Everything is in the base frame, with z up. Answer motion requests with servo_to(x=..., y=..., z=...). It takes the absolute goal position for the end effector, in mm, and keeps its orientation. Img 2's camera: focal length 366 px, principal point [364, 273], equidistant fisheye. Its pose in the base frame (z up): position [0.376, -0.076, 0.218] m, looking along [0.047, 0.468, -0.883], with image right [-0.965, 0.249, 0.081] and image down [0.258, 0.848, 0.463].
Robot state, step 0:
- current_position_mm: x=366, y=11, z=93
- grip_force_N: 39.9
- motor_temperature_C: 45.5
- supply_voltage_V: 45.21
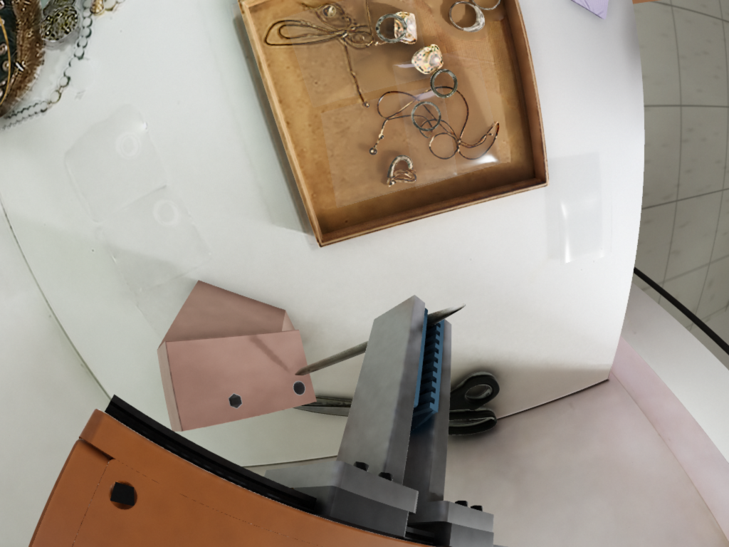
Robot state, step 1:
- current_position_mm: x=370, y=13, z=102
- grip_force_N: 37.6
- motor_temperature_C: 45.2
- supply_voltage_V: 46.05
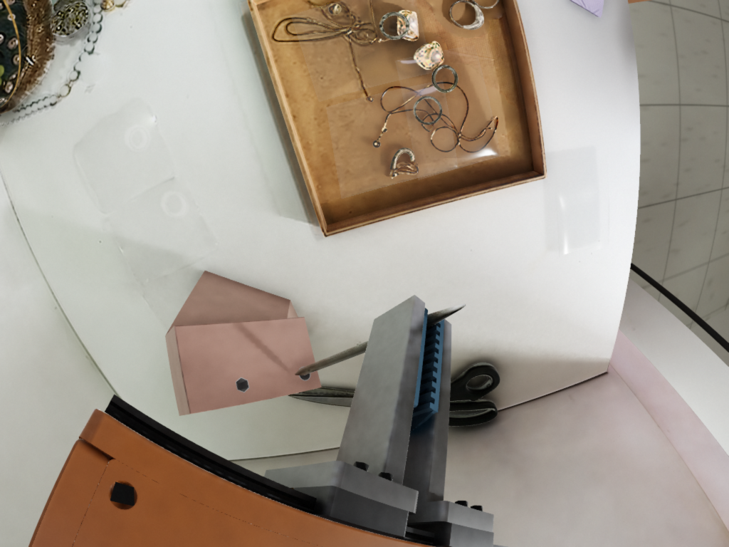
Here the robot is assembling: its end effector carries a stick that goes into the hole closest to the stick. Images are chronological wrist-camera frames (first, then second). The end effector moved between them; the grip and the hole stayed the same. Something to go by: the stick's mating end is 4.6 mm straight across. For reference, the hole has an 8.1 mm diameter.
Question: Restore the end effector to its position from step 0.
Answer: servo_to(x=366, y=11, z=93)

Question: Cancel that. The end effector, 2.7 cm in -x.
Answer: servo_to(x=343, y=13, z=102)
